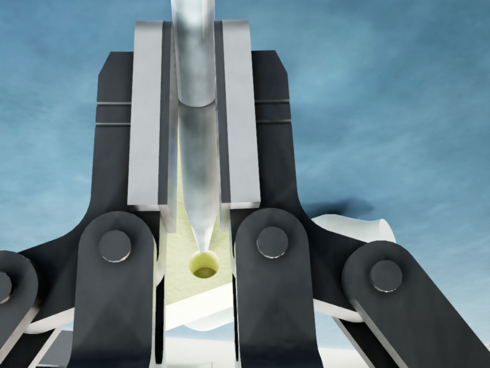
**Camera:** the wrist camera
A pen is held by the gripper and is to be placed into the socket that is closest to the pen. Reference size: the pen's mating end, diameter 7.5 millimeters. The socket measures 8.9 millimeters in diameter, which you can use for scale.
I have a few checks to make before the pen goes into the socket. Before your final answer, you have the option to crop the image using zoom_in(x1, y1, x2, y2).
zoom_in(110, 130, 260, 280)
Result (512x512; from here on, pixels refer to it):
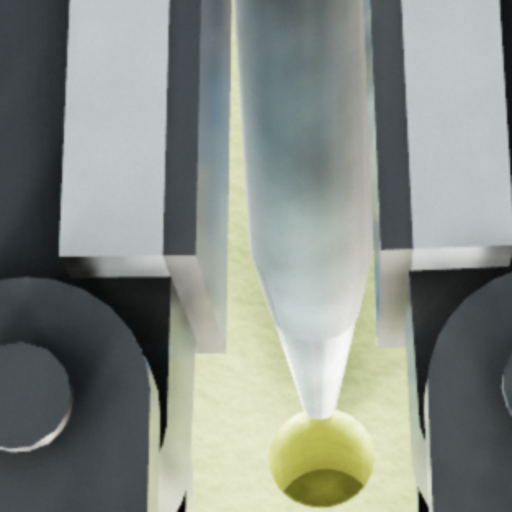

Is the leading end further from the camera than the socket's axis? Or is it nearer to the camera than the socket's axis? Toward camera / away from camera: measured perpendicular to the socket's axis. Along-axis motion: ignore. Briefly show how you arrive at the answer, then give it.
Leading end at (319, 406), socket at (321, 457)
Gap along the axis ≈ 0.9 mm
Pushed straight in, it lands at (319, 410)
Its miss has a component of 47.0 px further from the camera
Scale that way ≈ 11.01 px/mm
Offset = 47.0 / 11.01 = 4.3 mm
Final answer: Further

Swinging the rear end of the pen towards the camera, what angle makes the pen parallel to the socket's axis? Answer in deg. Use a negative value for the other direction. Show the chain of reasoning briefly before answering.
If it were straight, the pen would be seen about 23° from end-on
It's seen about 38° from end-on
Its rear end leans 38 - 23 = 15° further from the camera, so its leading end points nearer to the camera
Final answer: 15

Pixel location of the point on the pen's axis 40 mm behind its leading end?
(304, 55)

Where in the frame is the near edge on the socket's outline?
(324, 507)

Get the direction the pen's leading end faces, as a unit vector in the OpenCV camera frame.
[-0.03, 0.70, 0.72]

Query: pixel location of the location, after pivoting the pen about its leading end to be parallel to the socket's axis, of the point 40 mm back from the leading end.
(305, 172)

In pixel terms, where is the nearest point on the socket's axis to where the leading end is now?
(321, 453)

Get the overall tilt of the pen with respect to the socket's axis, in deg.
15°
